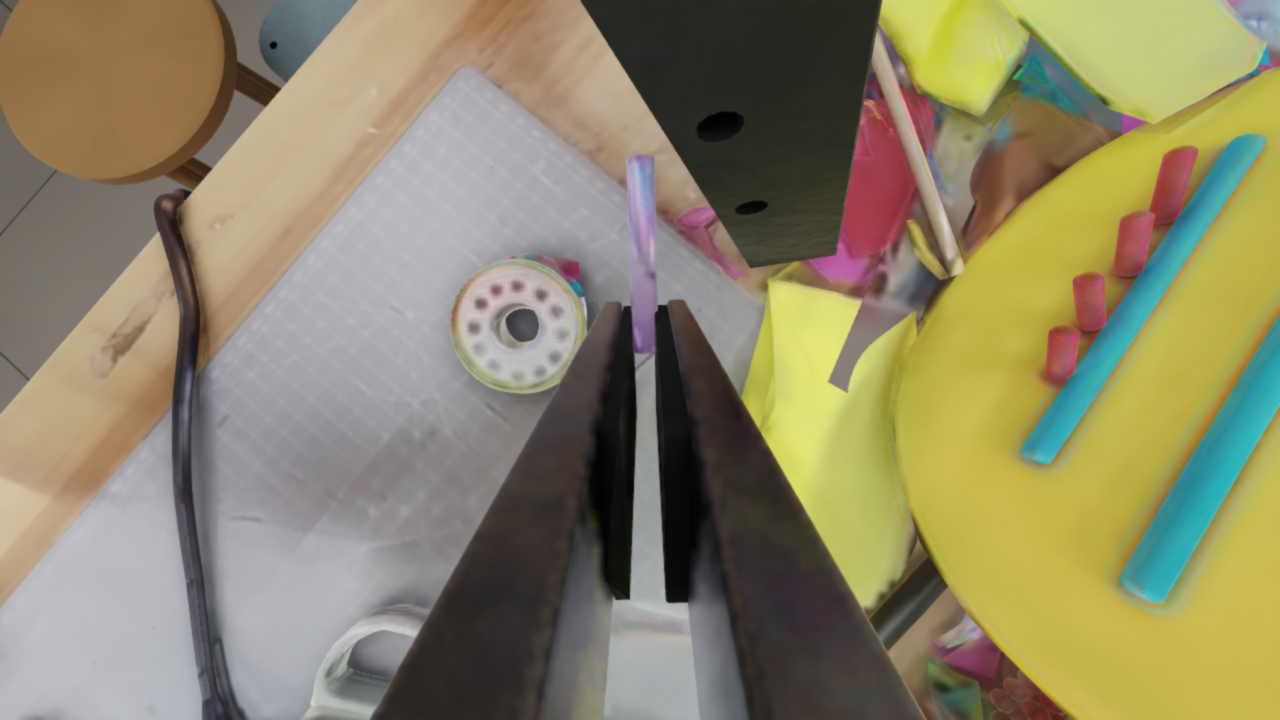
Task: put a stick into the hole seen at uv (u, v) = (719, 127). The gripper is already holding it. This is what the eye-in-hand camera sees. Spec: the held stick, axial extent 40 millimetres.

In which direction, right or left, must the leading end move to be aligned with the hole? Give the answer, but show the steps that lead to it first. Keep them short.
Leading end at (640, 158), hole at (719, 127)
Gap along the axis ≈ 3.3 mm
Pushed straight in, it lands at (639, 143)
Its miss has a component of 80.8 px left
Scale that way ≈ 4.98 px/mm
Offset = 80.8 / 4.98 = 16.2 mm
Final answer: right
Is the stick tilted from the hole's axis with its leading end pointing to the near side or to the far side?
near side
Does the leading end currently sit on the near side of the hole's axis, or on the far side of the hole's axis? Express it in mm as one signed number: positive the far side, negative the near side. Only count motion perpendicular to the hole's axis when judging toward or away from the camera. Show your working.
Leading end at (640, 158), hole at (719, 127)
Gap along the axis ≈ 3.3 mm
Pushed straight in, it lands at (639, 143)
Its miss has a component of 5.7 px to the far side
Scale that way ≈ 3.04 px/mm
Offset = 5.7 / 3.04 = 1.9 mm
Final answer: +1.9
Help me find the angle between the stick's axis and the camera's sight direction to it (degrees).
71 deg
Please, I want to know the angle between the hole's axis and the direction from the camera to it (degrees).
57 deg
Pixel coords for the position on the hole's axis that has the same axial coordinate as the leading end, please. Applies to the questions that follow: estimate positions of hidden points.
(720, 143)
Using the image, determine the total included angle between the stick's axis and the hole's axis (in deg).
11 deg
